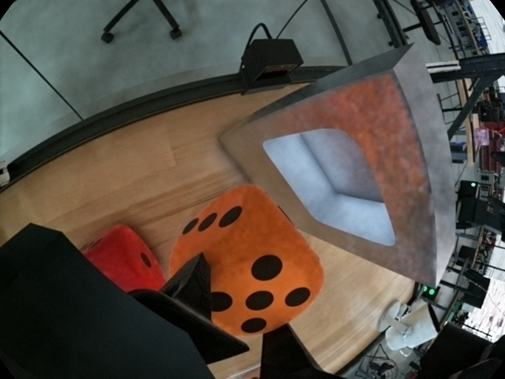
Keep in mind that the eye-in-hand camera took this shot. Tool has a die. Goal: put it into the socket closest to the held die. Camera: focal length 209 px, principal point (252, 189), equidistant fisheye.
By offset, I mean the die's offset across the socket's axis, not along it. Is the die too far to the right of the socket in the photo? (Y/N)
N
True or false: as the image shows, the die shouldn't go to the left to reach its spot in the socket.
True
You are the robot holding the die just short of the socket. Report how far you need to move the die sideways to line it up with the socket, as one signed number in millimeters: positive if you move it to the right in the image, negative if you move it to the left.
+2.0 mm
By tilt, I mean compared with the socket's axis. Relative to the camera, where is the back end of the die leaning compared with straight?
Away from the camera
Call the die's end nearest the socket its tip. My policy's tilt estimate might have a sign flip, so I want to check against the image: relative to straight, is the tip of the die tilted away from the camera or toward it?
The tip is tilted toward the camera.
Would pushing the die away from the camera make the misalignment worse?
Yes
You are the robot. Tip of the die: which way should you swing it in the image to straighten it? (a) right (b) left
b
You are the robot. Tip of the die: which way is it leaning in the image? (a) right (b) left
a
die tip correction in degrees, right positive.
-8.8
